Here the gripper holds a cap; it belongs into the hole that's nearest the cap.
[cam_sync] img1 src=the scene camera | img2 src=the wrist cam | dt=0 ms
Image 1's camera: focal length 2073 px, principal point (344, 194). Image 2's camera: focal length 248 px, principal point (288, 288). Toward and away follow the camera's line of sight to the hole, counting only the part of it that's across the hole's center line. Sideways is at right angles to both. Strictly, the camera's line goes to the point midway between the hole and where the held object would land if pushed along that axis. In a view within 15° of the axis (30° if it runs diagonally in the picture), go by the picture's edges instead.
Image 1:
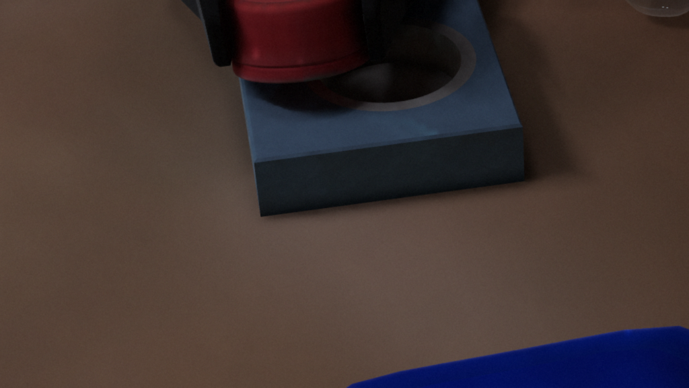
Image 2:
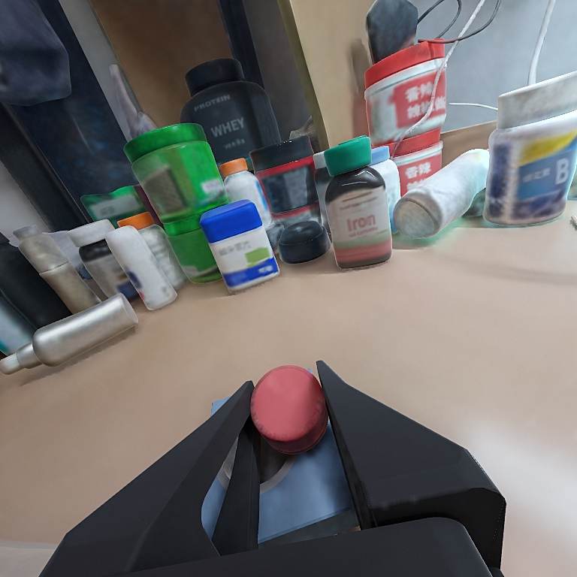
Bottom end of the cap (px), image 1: (302, 61)
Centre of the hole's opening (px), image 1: (388, 62)
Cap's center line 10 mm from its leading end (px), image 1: (297, 19)
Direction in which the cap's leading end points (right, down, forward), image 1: [0.12, 0.93, 0.35]
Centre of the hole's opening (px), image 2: (257, 442)
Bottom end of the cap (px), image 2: (293, 413)
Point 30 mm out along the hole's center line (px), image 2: (231, 401)
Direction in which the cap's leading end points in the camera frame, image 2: [0.21, 0.70, 0.68]
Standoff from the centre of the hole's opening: 6 mm
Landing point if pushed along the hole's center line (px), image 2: (296, 420)
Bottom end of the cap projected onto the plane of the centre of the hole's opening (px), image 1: (304, 81)
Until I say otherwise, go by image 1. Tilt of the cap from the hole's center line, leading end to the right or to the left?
Right
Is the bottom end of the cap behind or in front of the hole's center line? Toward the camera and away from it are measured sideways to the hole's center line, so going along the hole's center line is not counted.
In front
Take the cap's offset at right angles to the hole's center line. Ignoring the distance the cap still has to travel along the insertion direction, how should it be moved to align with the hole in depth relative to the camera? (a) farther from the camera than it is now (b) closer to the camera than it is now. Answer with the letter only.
a
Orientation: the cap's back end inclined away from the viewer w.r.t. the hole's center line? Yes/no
Yes
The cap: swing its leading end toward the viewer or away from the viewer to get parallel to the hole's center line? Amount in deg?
Away, 15 degrees
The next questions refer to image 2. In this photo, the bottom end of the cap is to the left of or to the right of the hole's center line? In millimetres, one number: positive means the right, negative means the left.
20
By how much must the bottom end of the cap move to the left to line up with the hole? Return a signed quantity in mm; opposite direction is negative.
20
